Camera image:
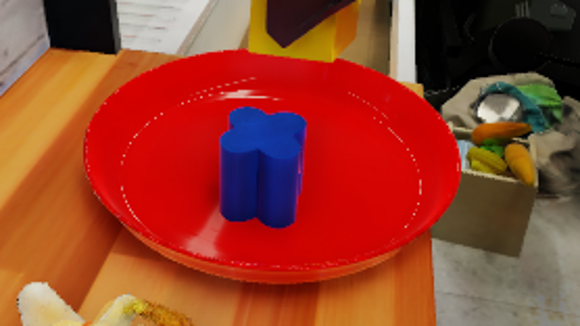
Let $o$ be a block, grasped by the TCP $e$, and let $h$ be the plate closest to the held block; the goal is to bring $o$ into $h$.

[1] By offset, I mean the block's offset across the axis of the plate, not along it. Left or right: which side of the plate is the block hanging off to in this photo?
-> right
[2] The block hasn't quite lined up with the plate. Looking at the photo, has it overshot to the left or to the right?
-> It has overshot to the right.
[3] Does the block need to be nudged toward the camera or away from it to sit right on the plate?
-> Toward it
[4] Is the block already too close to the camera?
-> No
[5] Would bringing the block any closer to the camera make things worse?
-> No
